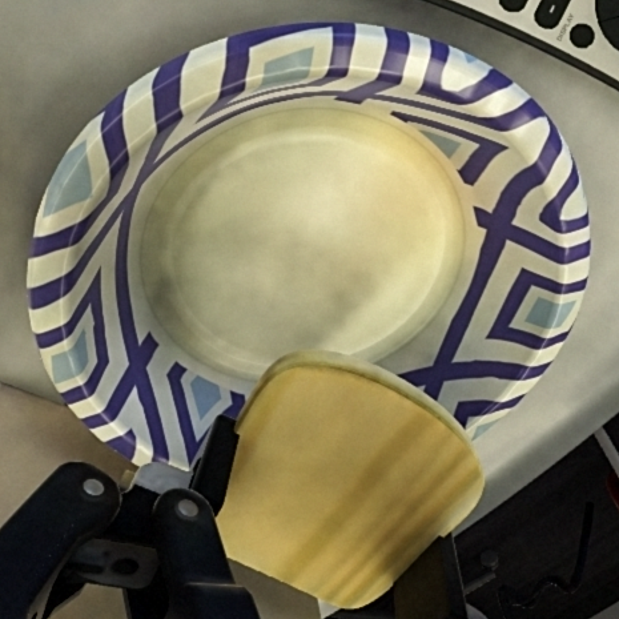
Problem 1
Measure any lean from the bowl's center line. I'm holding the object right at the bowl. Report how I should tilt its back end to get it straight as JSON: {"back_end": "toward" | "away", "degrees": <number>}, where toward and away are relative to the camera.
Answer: {"back_end": "away", "degrees": 18}
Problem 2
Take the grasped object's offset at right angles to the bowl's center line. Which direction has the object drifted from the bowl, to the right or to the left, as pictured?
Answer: It has drifted to the left.
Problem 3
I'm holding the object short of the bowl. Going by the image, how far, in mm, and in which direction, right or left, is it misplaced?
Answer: 7.1 mm, left
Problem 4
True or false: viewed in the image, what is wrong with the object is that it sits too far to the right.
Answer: False
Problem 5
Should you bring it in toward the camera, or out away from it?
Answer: In toward the camera
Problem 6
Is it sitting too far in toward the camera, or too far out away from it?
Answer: Too far out away from it
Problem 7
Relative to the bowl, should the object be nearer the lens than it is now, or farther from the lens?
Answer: Nearer
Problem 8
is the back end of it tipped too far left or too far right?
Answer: left
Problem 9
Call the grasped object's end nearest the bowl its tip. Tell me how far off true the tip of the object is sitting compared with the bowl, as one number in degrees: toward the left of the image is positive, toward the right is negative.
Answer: -8°
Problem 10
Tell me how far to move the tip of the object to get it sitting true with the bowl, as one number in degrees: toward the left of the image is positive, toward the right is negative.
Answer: 8°
